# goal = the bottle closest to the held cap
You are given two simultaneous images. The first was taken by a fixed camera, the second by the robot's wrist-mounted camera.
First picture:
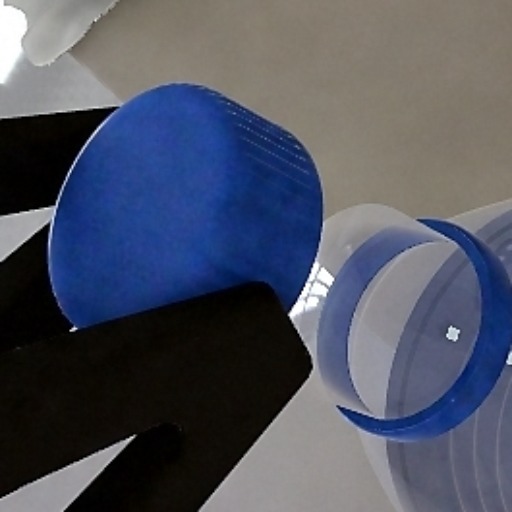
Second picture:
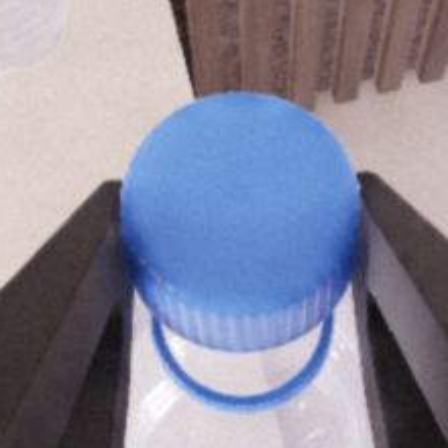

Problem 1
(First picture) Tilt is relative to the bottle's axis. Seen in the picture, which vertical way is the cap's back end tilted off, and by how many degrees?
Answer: Up, 2°
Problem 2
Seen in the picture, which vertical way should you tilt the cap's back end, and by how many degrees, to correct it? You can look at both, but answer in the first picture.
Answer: Down, 2°
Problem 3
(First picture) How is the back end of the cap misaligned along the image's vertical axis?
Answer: Tilted up
